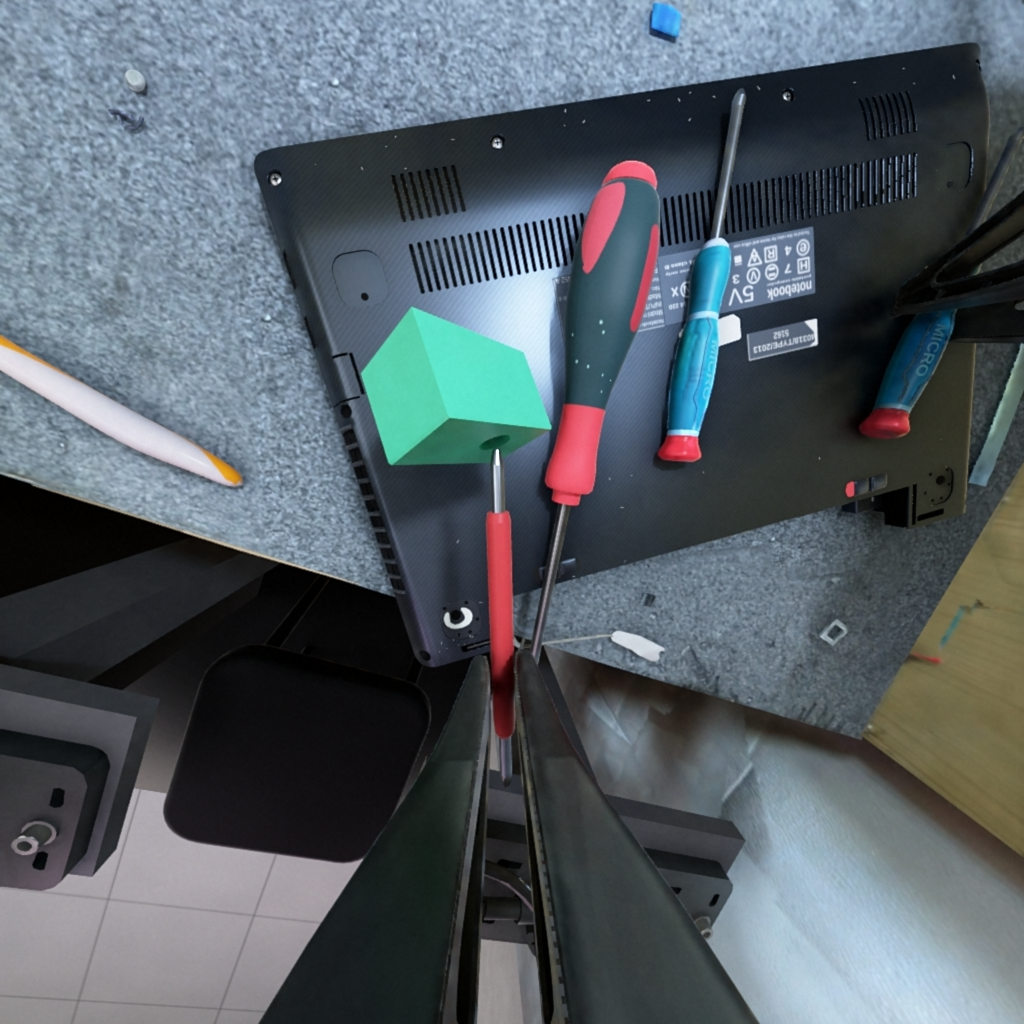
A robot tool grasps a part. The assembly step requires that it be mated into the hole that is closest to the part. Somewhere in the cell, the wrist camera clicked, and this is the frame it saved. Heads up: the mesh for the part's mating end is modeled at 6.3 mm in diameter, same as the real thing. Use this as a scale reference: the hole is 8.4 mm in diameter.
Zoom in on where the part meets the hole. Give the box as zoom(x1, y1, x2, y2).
zoom(430, 410, 600, 580)
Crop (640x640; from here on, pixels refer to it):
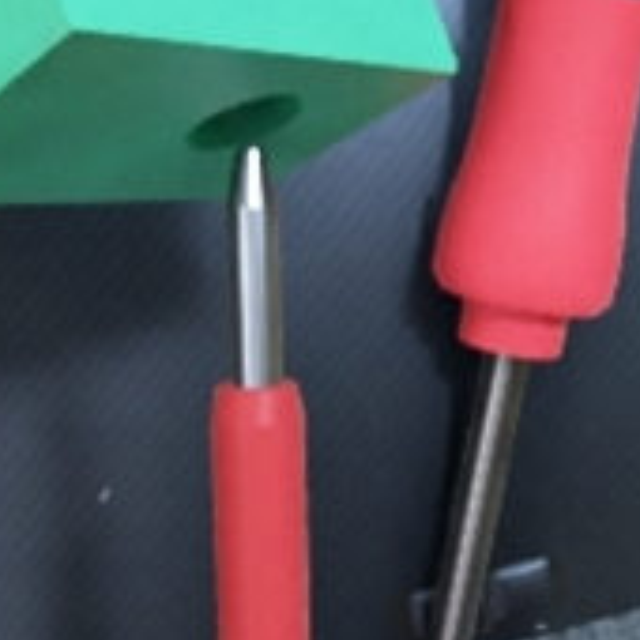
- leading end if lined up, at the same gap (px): [248, 132]
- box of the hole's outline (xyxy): [184, 94, 304, 150]
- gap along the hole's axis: 0.6 mm
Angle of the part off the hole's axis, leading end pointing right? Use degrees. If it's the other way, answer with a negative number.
18
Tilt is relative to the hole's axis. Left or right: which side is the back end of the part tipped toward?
Left
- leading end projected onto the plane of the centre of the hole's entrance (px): [246, 139]
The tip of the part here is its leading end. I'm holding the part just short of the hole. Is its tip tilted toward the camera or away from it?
Toward the camera.
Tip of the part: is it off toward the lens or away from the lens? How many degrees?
Toward the lens, 16°
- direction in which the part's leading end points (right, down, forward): [-0.02, -0.99, -0.17]
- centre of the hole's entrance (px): [244, 123]
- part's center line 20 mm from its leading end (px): [258, 431]
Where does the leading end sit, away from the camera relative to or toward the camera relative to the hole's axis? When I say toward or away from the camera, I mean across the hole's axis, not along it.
away
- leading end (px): [249, 148]
